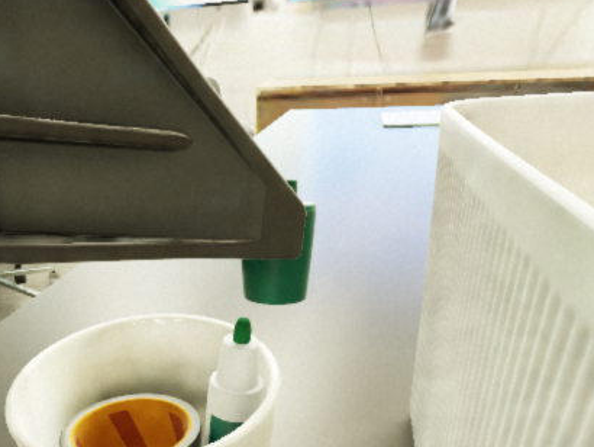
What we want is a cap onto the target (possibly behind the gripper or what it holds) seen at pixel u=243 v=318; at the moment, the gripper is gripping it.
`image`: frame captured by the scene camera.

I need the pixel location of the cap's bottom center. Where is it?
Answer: (274,297)
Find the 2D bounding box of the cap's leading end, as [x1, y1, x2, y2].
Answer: [243, 290, 306, 305]
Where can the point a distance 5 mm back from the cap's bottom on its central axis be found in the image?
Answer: (275,279)
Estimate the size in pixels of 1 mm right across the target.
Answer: 3.5
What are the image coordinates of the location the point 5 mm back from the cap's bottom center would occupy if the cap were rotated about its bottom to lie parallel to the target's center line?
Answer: (275,280)
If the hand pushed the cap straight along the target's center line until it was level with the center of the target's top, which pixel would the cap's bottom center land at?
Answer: (273,321)
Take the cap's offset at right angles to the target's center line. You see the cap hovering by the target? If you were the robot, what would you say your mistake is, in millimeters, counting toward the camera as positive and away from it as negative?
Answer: +1.6 mm
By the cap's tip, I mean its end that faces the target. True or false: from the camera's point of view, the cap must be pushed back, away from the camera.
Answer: True
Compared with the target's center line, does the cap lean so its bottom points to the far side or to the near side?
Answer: Near side
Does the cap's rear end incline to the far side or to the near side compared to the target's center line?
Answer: Far side
